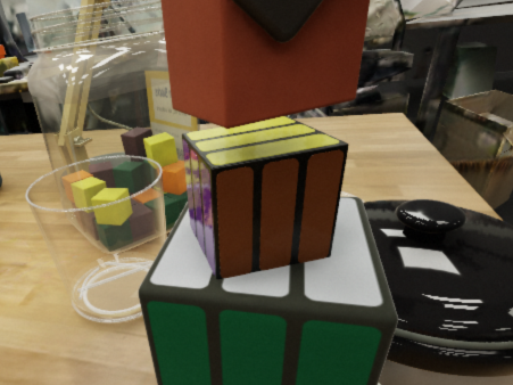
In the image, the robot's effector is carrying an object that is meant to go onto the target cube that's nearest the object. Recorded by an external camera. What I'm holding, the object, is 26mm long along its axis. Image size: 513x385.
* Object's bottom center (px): [253, 105]
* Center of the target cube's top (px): [254, 137]
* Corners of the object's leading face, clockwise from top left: [171, 110], [272, 89], [357, 100], [226, 130]
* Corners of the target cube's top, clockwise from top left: [180, 132], [285, 114], [350, 142], [210, 168]
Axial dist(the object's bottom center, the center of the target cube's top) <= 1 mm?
No
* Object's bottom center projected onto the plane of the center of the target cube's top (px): [253, 148]
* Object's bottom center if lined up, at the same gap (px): [254, 97]
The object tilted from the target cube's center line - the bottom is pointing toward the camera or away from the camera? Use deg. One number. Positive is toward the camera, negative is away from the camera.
+1.4
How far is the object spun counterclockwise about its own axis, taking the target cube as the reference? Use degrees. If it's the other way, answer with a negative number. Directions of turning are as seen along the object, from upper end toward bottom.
+10.1
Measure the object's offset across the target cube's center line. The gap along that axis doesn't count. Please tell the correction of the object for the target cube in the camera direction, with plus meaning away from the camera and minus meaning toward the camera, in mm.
+8 mm
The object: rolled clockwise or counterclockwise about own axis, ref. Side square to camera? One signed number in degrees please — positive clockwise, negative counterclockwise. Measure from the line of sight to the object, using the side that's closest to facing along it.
-31.4
